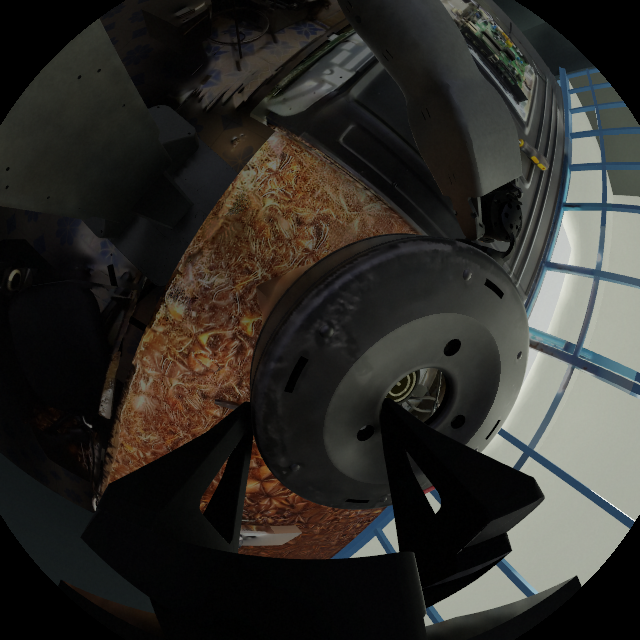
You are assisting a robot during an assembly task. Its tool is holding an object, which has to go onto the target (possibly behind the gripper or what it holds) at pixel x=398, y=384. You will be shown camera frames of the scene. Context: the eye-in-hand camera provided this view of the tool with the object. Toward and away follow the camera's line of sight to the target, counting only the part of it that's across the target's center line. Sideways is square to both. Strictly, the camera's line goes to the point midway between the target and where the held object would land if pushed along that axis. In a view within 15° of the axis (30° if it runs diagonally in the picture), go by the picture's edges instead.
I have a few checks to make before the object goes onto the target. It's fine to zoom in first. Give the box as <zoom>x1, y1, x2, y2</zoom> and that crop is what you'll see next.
<zoom>260, 200, 620, 560</zoom>
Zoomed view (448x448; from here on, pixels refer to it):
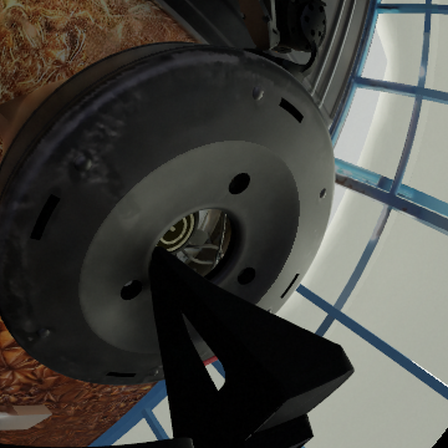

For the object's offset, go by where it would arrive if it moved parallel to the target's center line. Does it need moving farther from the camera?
Yes.
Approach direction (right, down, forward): [-0.30, -0.24, 0.92]
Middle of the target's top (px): [172, 229]
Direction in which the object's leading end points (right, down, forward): [-0.17, -0.28, 0.95]
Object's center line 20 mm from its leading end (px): [194, 252]
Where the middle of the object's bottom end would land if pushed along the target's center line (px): [156, 215]
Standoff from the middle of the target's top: 13.4 mm
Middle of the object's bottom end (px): [172, 228]

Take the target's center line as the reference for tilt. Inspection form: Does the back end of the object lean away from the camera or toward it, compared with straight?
The back end leans 5° toward the camera.

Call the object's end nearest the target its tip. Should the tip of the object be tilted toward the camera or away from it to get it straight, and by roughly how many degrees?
Toward the camera, 5°

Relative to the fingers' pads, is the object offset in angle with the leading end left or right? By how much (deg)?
9° left
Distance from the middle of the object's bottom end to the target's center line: 14.2 mm
